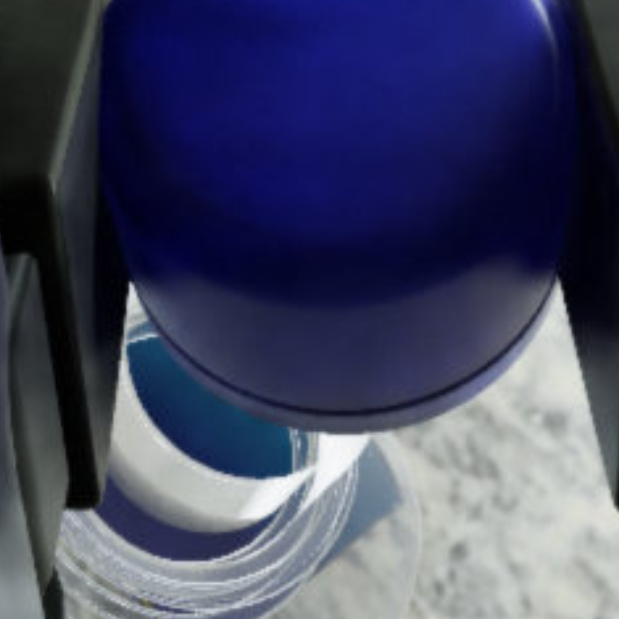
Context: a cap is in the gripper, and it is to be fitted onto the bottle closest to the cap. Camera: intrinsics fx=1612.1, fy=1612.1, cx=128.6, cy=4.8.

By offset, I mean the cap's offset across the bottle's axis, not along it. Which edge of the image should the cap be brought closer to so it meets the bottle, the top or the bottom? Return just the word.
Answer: top

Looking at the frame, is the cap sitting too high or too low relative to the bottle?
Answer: Too low

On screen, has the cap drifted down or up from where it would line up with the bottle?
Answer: Down

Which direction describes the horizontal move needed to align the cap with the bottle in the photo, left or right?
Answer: Right

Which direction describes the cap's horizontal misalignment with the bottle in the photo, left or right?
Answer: Left

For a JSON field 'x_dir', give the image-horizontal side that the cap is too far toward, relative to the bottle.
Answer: left

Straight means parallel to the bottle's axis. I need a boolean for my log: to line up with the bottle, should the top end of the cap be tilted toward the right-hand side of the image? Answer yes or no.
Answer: yes
